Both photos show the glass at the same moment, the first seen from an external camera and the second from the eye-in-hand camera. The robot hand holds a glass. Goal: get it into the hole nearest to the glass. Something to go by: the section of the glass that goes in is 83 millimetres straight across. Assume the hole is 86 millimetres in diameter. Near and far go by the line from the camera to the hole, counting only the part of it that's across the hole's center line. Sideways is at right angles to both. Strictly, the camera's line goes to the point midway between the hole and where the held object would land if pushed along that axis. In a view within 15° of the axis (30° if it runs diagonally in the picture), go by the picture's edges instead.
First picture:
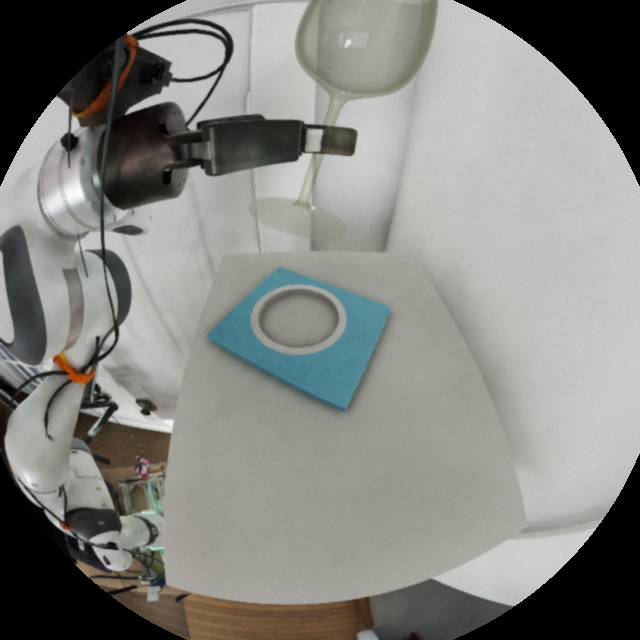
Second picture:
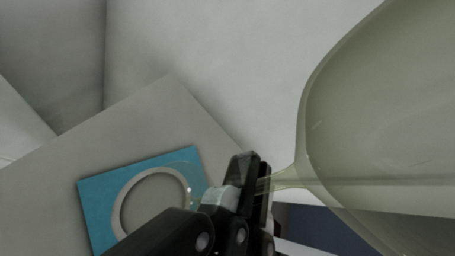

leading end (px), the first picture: (298, 216)
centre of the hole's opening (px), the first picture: (298, 314)
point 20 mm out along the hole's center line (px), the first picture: (298, 301)
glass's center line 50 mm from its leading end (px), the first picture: (316, 159)
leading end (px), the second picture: (184, 207)
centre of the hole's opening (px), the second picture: (157, 203)
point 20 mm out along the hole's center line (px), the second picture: (162, 205)
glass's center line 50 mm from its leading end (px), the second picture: (225, 196)
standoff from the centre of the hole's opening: 104.7 mm
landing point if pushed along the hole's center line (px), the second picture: (151, 198)
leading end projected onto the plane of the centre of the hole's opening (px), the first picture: (298, 307)
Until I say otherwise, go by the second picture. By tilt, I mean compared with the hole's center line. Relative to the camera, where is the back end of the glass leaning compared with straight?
Away from the camera
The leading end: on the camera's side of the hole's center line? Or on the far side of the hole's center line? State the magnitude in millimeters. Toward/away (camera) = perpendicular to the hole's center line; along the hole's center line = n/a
camera's side, 11.1 mm
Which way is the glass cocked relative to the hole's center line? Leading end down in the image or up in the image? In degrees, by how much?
down, 15°
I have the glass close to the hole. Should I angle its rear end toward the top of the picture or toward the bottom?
Bottom
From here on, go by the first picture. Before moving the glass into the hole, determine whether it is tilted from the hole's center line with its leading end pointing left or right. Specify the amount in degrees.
left, 15°
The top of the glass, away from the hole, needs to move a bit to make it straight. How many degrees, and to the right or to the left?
15° to the left
